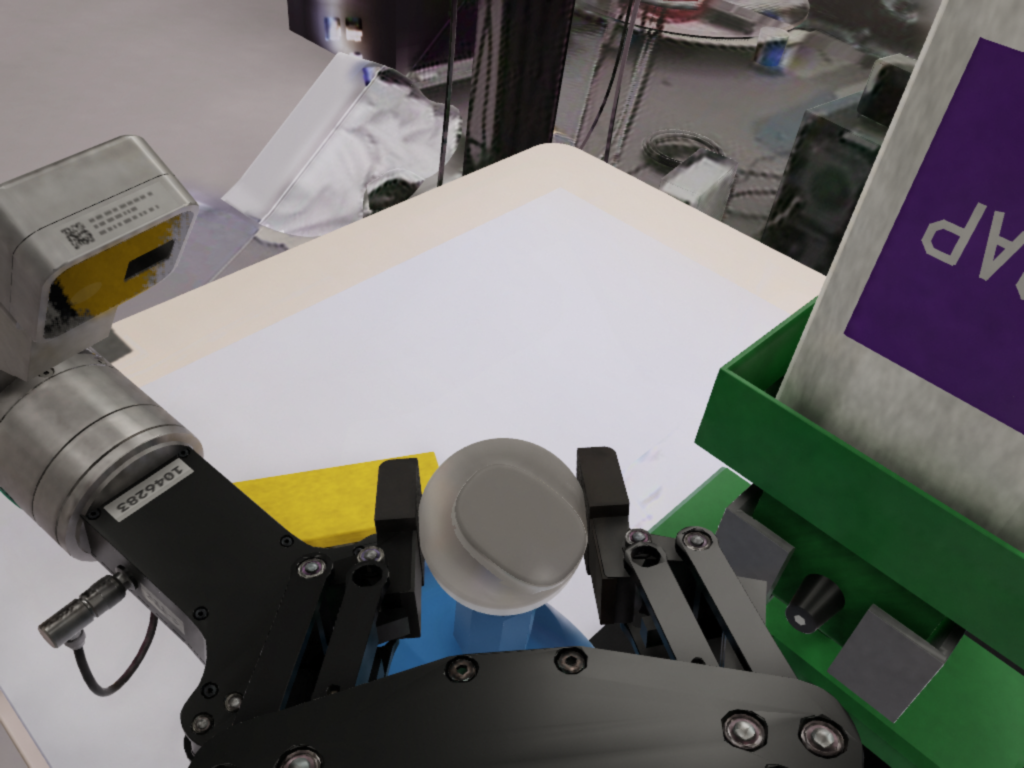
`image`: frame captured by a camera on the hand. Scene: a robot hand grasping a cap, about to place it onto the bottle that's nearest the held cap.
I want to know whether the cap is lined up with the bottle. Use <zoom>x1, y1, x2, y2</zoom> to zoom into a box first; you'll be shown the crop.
<zoom>390, 380, 660, 650</zoom>
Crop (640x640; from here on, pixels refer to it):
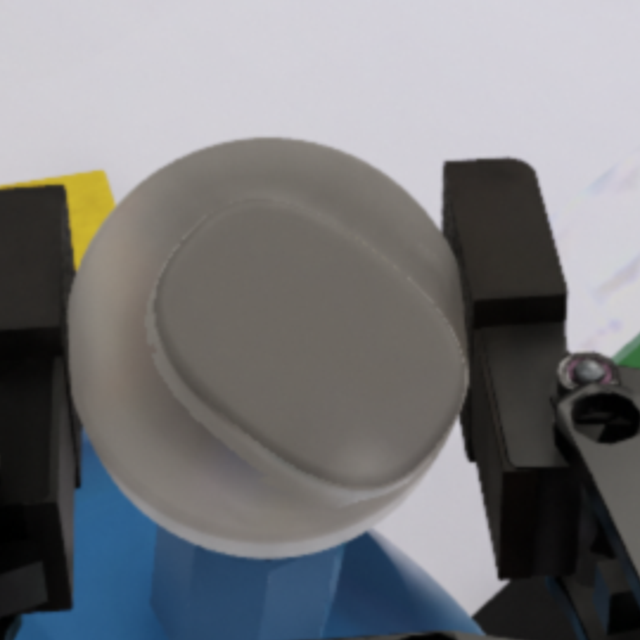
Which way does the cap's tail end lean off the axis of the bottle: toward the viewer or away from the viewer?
toward
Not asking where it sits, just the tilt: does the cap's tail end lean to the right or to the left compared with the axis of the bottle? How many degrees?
left, 1°
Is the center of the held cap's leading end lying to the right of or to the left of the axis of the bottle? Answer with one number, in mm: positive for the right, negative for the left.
-1
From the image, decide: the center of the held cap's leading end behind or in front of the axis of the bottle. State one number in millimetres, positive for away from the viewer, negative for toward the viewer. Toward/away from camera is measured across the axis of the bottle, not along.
2
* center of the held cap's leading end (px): (267, 361)
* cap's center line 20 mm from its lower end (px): (269, 314)
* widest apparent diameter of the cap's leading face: 382 px
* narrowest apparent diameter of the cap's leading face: 379 px
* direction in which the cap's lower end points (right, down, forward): [-0.02, 0.35, 0.94]
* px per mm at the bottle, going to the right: 10.8
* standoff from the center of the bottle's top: 16 mm
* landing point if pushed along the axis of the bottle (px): (252, 468)
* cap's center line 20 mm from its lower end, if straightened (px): (290, 208)
